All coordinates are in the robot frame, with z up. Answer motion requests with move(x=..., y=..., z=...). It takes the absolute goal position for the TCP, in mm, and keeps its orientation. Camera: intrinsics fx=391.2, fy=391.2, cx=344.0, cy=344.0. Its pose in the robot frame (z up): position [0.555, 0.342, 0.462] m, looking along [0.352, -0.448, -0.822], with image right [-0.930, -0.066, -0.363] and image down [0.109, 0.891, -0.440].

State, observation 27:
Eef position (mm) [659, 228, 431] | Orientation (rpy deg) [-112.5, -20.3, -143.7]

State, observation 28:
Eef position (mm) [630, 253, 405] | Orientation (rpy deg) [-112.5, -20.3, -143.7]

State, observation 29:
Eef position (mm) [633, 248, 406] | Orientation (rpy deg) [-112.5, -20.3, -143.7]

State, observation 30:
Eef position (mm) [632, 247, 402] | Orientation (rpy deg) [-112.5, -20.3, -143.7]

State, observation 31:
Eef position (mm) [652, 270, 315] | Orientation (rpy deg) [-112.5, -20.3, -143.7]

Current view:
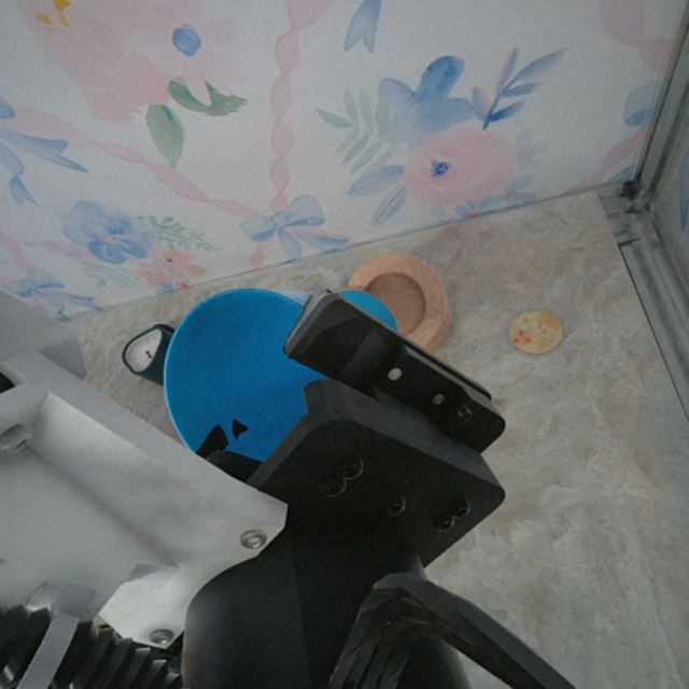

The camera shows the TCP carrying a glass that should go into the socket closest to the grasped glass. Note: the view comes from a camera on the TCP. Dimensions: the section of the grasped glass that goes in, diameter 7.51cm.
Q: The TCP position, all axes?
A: [652, 270, 315]
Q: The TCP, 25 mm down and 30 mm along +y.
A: move(x=652, y=300, z=290)
